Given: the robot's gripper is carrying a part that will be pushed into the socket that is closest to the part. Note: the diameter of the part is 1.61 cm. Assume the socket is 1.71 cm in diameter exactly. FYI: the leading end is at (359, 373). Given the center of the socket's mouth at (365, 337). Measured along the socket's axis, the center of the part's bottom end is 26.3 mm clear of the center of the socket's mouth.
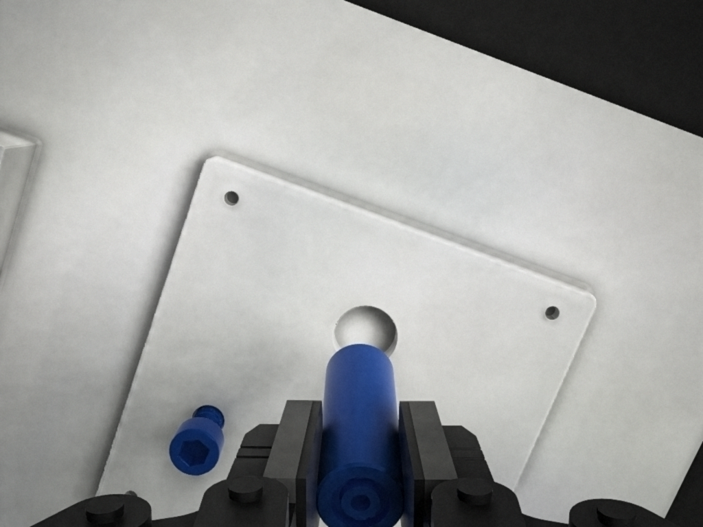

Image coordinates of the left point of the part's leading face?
(325, 374)
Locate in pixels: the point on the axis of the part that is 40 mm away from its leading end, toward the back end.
(360, 472)
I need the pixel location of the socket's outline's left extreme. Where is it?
(333, 337)
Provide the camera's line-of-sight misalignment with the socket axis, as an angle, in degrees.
17°
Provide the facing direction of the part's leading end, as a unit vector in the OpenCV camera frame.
[0.01, -0.33, 0.94]
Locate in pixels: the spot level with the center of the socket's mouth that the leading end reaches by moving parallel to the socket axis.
(359, 340)
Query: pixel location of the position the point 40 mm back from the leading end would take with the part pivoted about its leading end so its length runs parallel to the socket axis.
(360, 447)
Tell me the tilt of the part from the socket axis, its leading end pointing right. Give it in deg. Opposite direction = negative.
0
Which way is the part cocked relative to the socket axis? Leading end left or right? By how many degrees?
0°
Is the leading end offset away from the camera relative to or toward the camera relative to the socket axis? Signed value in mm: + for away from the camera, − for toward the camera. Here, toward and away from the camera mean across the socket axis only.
0.9
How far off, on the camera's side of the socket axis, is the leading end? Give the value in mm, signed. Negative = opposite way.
-0.9
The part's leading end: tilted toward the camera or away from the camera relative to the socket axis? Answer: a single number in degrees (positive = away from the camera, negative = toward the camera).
-8
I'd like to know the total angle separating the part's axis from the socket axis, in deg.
8°
